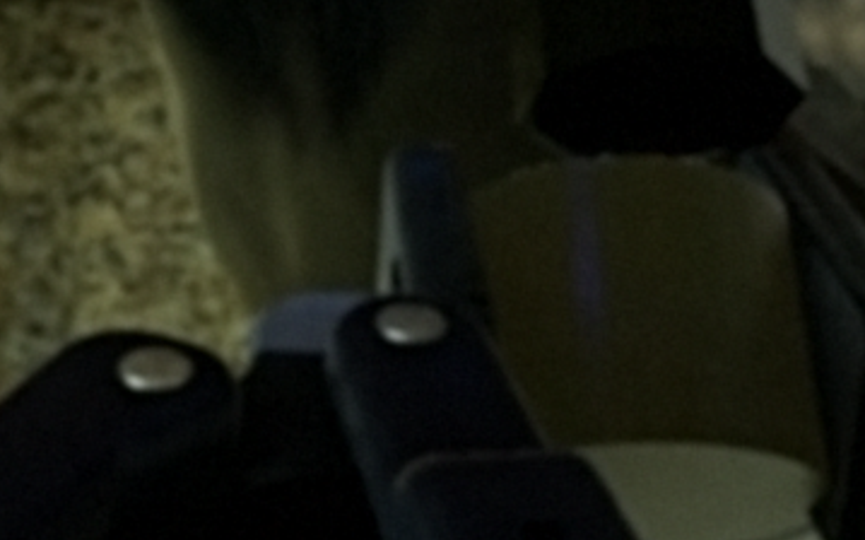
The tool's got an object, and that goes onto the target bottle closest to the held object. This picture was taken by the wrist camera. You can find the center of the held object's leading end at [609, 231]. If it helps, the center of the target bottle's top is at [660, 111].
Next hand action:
Swing the object's tail end 3° further from the camera, pivoting on its leading end. Shift the object 0.6 cm to the right and 0.5 cm nearer to the camera. Then push it straight on.
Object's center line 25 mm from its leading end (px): [636, 498]
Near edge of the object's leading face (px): [596, 152]
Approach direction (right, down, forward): [0.01, -0.85, 0.52]
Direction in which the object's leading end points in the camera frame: [0.04, -0.83, 0.56]
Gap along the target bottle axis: 0.9 cm
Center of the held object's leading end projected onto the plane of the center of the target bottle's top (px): [598, 141]
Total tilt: 3°
